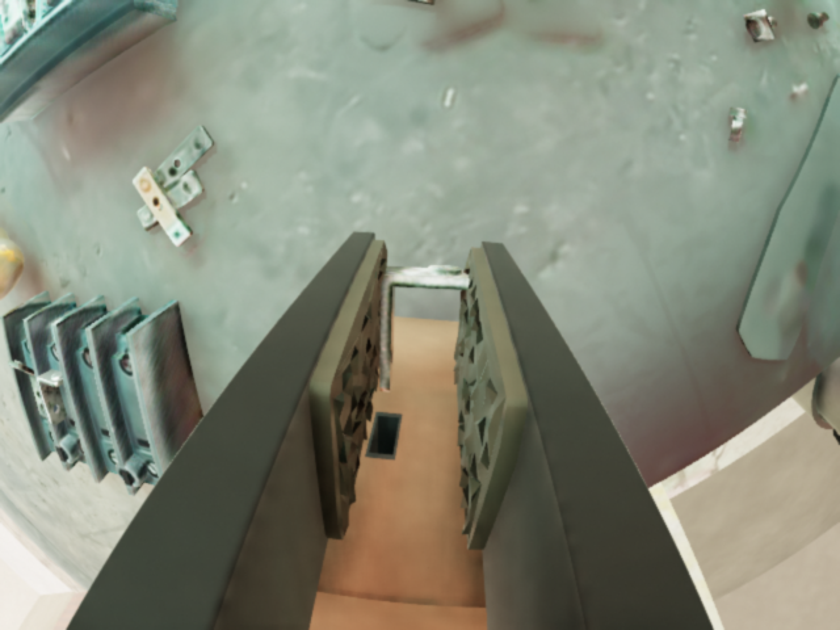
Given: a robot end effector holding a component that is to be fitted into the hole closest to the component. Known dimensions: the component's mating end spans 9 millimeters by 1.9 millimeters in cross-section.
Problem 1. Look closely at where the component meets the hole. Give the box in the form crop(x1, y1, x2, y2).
crop(230, 180, 540, 490)
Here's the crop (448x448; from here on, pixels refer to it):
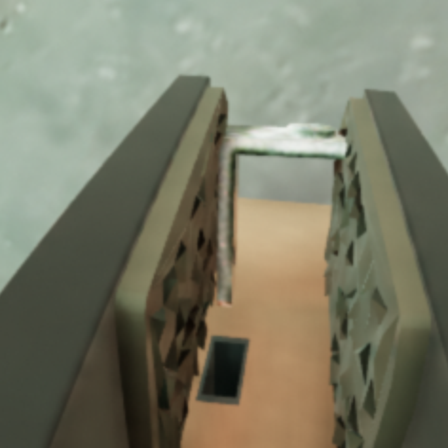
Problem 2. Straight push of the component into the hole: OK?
Not yet. Swing the component's tail end 7.7° nearer to the camera, pivoting on its leading end. Turn it 3.2° clockwise, as seen from its tail end. Move the component 3.1 mm nearer to the camera. Then guide it straight in.
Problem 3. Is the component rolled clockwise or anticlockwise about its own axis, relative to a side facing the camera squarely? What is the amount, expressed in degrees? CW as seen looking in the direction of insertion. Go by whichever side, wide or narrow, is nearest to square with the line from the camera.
3.7° clockwise
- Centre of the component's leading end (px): (226, 296)
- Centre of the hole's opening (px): (224, 368)
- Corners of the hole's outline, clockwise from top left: (214, 341), (245, 344), (236, 398), (201, 394)
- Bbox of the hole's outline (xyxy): [201, 341, 245, 398]
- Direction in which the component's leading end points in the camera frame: [-0.05, 0.96, 0.28]
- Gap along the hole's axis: 9.9 mm
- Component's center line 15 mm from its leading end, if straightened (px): (229, 192)
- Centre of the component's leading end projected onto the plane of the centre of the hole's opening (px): (225, 354)
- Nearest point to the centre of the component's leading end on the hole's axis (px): (225, 309)
